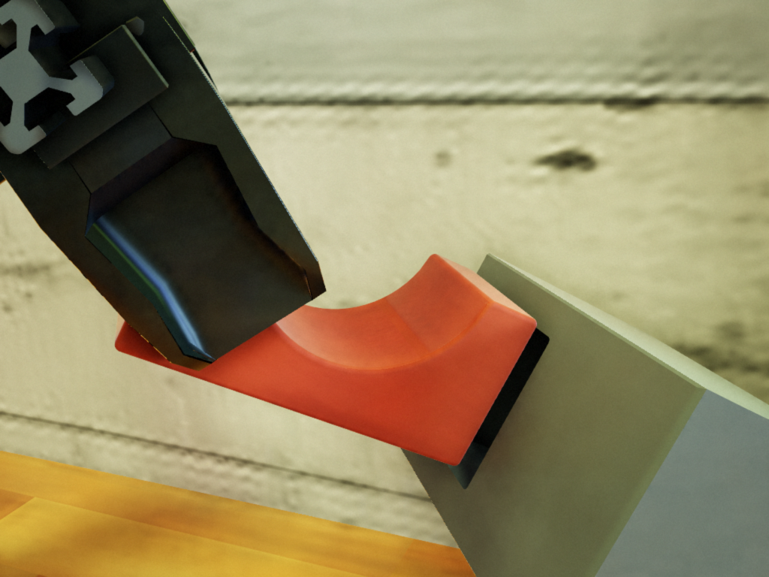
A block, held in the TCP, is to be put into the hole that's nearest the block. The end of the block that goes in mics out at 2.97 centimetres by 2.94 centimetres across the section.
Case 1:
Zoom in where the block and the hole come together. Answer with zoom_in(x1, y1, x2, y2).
zoom_in(170, 117, 630, 577)
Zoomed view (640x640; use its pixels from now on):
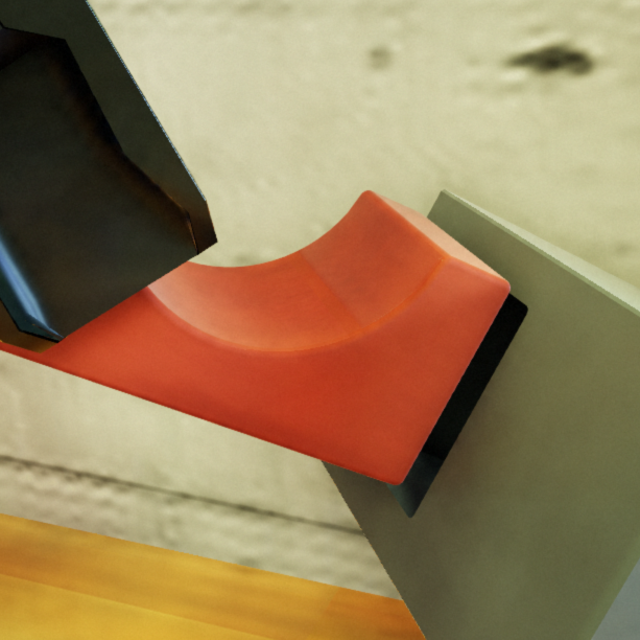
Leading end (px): (413, 341)
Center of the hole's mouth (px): (425, 368)
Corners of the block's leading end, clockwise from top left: (424, 213), (516, 285), (401, 490), (330, 386)
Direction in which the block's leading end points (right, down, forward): [0.85, 0.37, 0.37]
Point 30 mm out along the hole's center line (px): (230, 283)
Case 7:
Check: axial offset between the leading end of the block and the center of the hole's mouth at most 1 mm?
No
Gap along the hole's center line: 3.4 mm
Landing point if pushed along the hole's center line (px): (434, 351)
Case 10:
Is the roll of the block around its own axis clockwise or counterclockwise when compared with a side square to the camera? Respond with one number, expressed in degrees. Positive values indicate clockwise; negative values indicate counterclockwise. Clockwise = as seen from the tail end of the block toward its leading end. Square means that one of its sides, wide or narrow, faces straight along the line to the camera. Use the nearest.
13
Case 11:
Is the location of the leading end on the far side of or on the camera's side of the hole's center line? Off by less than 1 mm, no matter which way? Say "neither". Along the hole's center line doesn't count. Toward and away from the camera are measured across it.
neither
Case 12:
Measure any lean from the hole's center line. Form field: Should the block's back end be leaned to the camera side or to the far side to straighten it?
The back end should be leaned 2° to the far side.
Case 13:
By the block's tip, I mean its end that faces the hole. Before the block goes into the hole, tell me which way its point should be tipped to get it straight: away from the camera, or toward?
Toward
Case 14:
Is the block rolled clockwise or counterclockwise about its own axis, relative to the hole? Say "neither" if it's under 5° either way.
neither
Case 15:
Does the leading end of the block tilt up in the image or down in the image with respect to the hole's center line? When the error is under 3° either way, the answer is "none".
none
